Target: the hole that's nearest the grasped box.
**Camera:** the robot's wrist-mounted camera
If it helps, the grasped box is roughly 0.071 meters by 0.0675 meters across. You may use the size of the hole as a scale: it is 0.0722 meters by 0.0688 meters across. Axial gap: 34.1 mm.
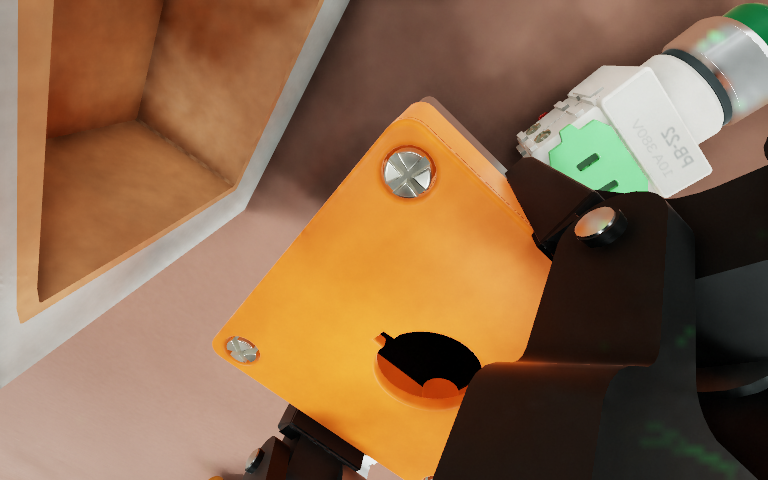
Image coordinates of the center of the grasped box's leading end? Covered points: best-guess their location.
(332, 198)
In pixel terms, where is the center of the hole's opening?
(201, 123)
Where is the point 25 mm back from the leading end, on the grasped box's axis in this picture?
(399, 255)
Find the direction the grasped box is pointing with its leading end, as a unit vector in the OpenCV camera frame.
[-0.75, -0.63, -0.19]
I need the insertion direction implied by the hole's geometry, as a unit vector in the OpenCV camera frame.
[-0.81, -0.57, -0.16]
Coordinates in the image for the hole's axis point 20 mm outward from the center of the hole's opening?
(275, 175)
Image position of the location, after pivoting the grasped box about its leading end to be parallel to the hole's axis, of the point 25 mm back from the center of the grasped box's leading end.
(404, 249)
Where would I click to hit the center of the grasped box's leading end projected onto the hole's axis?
(323, 209)
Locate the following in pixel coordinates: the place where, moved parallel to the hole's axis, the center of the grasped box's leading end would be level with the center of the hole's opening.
(224, 121)
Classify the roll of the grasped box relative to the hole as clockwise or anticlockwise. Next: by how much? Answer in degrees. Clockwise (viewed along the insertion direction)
1 degree clockwise
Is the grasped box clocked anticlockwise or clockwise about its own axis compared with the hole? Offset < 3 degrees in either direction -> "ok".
ok
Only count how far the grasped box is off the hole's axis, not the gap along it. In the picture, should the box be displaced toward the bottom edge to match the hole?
Yes
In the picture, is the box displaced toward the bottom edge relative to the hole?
No
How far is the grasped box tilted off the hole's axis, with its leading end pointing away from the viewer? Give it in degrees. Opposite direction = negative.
-2
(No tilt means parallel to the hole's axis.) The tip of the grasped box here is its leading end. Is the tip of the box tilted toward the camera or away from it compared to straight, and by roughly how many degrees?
Toward the camera, 2°
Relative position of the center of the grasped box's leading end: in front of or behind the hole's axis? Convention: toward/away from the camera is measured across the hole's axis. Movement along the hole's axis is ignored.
behind
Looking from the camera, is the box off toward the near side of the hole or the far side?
Far side
